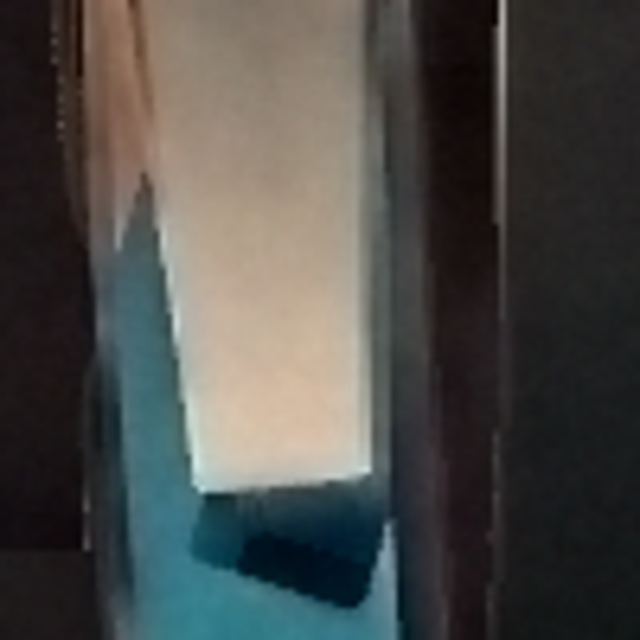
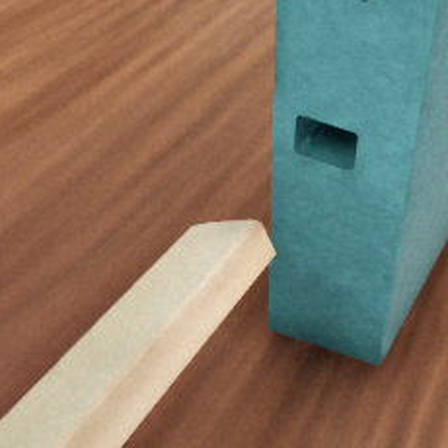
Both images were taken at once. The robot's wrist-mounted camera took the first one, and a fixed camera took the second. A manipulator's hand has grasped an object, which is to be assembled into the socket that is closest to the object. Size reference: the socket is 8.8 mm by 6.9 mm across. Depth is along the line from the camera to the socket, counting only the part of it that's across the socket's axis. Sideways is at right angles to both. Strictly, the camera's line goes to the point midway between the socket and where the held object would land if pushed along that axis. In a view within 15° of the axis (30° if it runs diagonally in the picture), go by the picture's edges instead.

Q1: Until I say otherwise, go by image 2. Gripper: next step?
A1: Twist the object 20.6° clockwise, as seen from its tail end. Then push it straight in.
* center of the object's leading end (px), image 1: (277,427)
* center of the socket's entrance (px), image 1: (293,516)
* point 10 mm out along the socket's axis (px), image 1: (286,469)
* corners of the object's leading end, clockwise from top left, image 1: (189,369), (358,361), (367,487), (195,495)
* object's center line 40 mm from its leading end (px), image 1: (240,95)
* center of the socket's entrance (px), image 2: (325,143)
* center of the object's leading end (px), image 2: (240,235)
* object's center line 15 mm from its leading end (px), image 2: (134,353)
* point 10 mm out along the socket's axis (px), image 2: (281,190)
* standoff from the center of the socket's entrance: 17.8 mm
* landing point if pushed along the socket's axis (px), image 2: (326,143)
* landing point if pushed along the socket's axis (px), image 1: (291,516)
